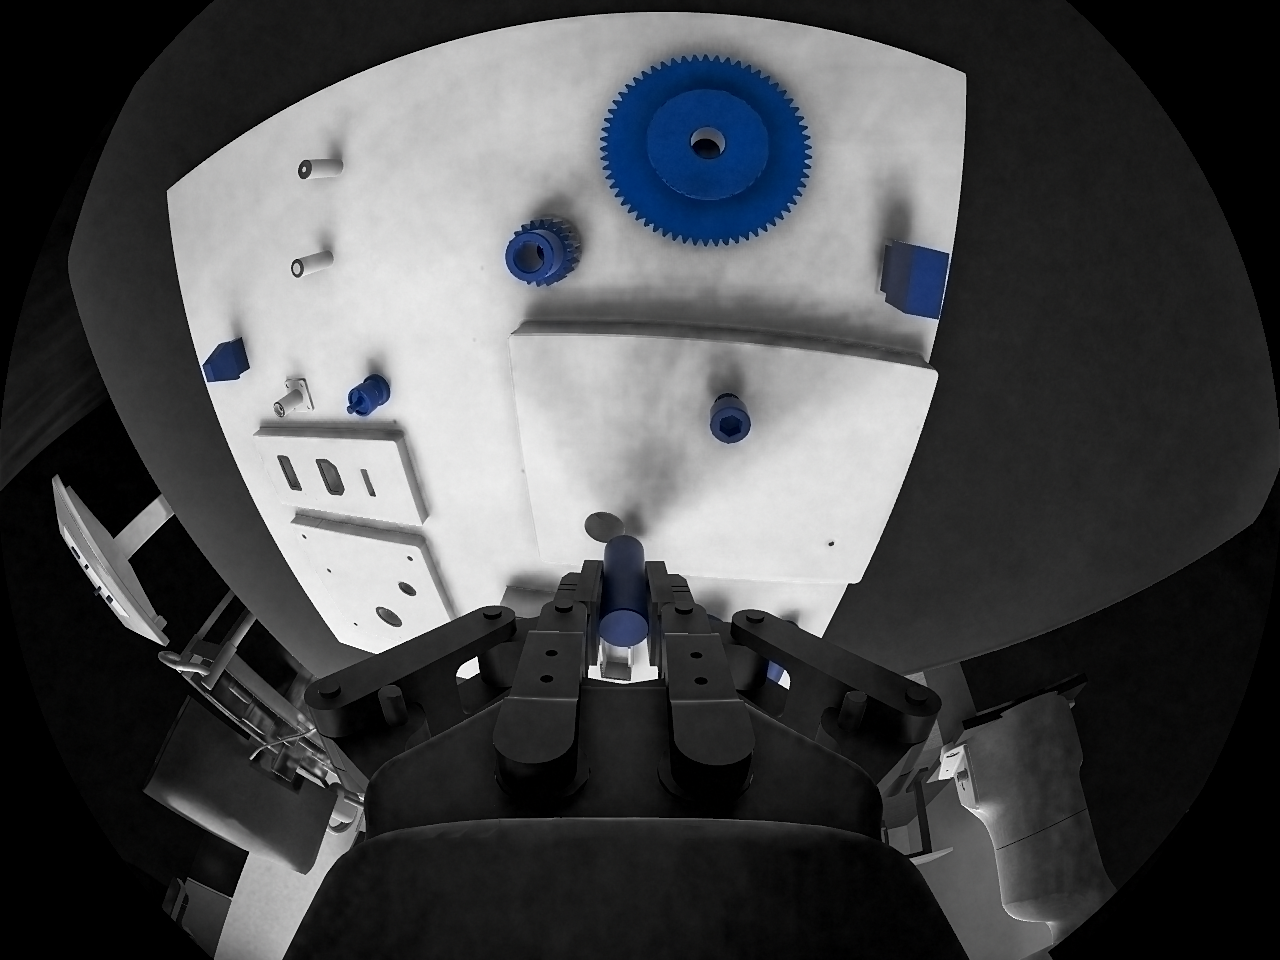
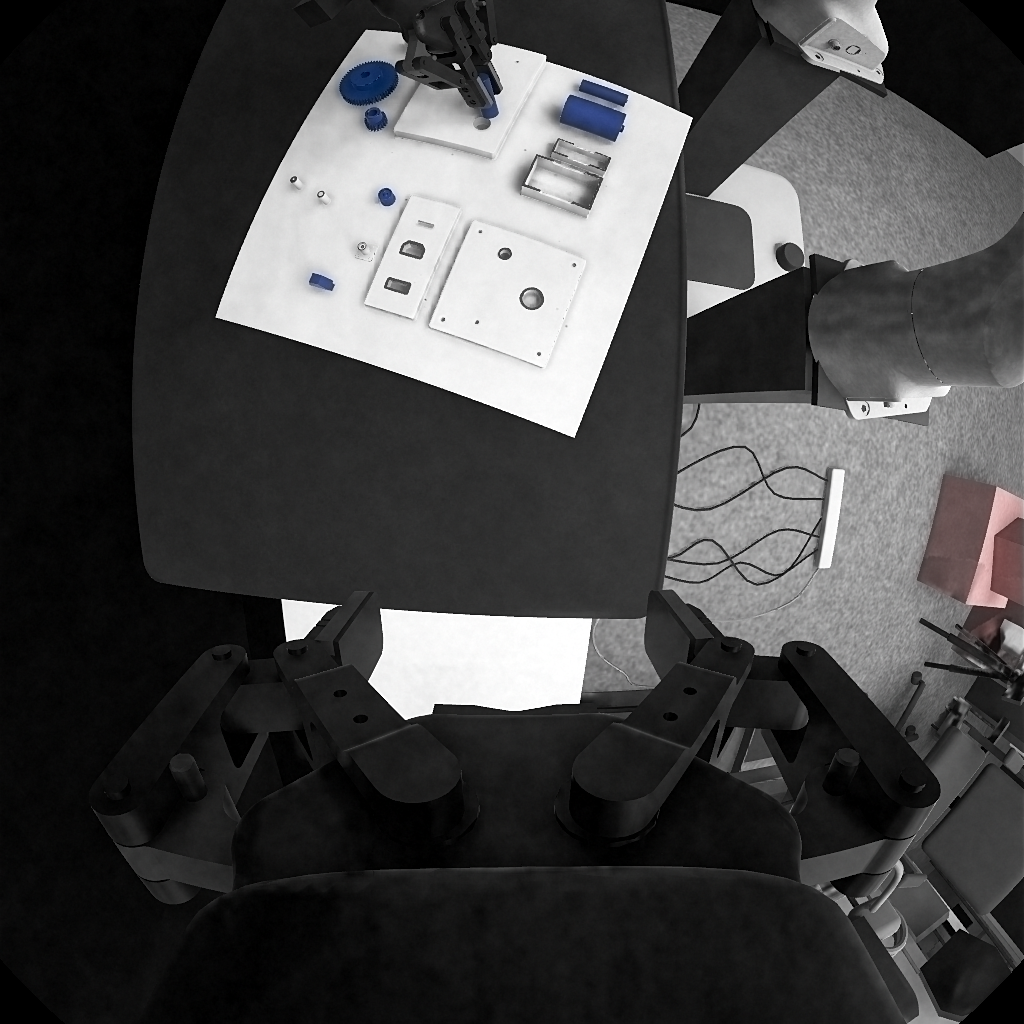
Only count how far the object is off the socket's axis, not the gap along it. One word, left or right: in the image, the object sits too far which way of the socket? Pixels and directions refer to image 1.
right

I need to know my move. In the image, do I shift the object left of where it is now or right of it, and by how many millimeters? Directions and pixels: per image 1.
Left of it, 10 mm

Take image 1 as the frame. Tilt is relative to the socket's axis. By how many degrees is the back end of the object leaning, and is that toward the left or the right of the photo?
5°, toward the right.

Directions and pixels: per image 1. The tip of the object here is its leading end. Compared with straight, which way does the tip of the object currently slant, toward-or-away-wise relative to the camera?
Away from the camera

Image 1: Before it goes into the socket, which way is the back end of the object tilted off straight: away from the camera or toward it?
The back end is tilted 16° toward the camera.

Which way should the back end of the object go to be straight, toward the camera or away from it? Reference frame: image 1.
Away from the camera, by 16°.

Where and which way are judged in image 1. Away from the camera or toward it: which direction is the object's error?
Away from the camera.
